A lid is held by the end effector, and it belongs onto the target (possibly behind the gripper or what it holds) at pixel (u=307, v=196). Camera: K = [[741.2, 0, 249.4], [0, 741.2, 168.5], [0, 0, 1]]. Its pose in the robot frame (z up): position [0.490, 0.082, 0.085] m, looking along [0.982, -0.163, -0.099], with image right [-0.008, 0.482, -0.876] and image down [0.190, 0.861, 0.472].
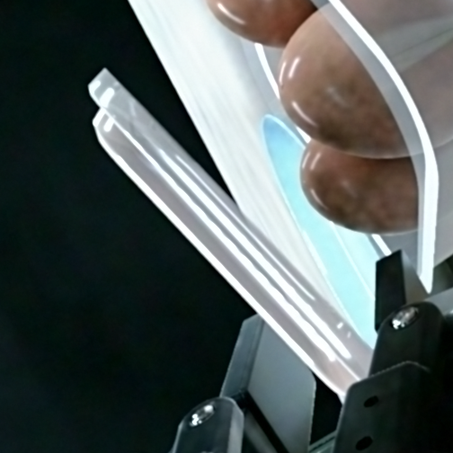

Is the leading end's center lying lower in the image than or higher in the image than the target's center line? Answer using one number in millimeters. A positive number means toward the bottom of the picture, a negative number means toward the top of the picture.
0.3

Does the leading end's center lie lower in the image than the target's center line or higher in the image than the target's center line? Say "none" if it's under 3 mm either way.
none

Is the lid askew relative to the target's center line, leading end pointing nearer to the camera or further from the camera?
Nearer

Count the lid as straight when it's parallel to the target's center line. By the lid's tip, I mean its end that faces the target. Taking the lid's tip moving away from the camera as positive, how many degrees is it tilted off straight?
-4°

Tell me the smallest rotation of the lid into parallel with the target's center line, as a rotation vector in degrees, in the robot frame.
[14, -6, 0]

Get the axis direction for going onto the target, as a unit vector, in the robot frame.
[0.00, 0.00, -1.00]

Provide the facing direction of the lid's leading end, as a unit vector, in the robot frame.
[-0.10, -0.25, -0.96]

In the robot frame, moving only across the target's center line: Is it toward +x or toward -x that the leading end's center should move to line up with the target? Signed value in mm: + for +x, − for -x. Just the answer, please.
0.1

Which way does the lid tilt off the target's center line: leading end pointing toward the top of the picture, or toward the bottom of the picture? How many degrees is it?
15° up
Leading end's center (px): [255, 225]
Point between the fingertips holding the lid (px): [344, 323]
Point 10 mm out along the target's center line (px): [275, 213]
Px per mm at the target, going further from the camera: 0.5
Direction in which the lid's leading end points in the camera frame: [0.72, -0.69, 0.04]
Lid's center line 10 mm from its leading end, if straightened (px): [223, 243]
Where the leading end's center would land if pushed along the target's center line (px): [308, 197]
